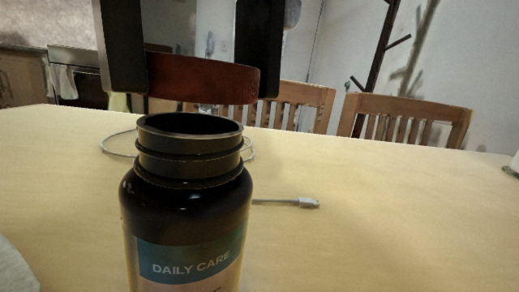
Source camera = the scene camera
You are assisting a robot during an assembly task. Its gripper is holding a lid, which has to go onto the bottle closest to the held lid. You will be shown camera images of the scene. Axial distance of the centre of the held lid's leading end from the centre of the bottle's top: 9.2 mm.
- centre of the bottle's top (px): (194, 121)
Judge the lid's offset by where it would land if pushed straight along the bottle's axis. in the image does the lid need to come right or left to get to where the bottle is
left
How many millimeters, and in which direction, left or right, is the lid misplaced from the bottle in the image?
1 mm, right
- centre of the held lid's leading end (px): (198, 94)
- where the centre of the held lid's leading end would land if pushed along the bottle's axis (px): (198, 120)
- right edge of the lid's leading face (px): (255, 99)
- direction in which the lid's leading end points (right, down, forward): [-0.13, 0.94, 0.32]
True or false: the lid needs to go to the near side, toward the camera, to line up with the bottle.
True
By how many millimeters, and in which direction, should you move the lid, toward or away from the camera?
2 mm toward the camera
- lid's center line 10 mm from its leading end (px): (199, 63)
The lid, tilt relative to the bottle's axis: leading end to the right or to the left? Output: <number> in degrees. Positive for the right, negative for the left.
0
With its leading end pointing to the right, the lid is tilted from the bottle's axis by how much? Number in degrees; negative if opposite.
0
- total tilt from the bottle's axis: 0°
